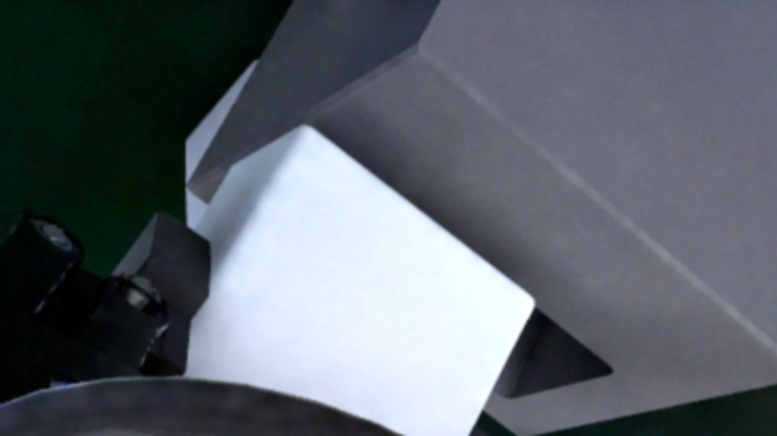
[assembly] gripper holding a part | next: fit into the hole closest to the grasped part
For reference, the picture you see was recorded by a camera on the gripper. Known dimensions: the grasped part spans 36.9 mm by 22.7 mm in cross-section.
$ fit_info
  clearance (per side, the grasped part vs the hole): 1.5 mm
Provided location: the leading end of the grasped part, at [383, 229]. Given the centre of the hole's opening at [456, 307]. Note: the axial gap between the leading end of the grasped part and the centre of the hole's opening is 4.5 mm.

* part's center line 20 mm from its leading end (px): [310, 362]
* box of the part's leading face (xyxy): [231, 118, 542, 324]
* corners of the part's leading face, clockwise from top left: [231, 162], [307, 118], [542, 299], [449, 324]
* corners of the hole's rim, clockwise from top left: [299, 244], [398, 198], [618, 372], [506, 400]
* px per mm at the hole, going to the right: 7.3
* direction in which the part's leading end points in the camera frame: [0.45, -0.83, 0.33]
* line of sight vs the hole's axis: 62°
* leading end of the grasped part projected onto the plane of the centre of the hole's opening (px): [398, 201]
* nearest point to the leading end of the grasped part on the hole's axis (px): [443, 334]

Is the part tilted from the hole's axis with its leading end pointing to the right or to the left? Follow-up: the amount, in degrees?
right, 2°

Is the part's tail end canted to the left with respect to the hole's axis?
yes

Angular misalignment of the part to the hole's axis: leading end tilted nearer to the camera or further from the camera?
nearer

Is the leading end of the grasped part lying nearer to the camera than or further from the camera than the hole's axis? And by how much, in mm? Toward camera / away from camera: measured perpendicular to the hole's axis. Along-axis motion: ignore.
nearer, 19 mm

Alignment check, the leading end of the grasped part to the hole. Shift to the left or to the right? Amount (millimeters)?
right, 13 mm

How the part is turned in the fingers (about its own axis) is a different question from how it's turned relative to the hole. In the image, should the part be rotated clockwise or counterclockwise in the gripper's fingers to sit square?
counterclockwise

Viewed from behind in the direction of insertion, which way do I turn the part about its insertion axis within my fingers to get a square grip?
Anticlockwise

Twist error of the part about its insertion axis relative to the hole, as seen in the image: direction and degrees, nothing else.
counterclockwise 2°

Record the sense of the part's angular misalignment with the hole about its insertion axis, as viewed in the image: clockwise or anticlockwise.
anticlockwise
